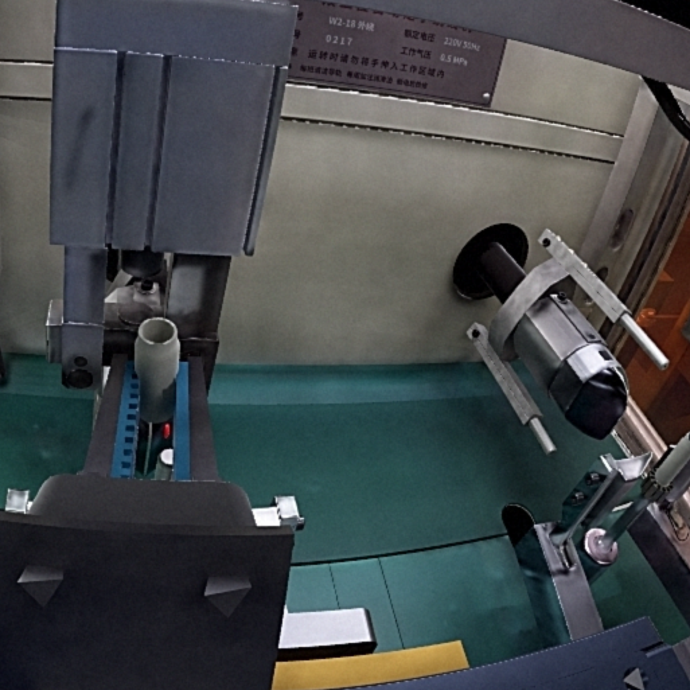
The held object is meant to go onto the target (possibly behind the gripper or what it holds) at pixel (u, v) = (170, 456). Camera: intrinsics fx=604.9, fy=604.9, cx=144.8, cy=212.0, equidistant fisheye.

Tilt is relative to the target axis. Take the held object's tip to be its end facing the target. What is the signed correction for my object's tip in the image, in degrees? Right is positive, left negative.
-4°
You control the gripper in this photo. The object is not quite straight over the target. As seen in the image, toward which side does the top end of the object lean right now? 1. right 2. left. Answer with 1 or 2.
2
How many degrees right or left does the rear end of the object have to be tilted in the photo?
4° right.
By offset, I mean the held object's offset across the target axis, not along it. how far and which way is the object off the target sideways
7 mm left
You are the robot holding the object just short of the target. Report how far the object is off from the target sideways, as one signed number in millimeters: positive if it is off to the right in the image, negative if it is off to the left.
-7 mm
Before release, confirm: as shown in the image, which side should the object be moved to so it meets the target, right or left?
Right
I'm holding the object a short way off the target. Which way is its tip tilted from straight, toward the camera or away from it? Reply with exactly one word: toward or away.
away
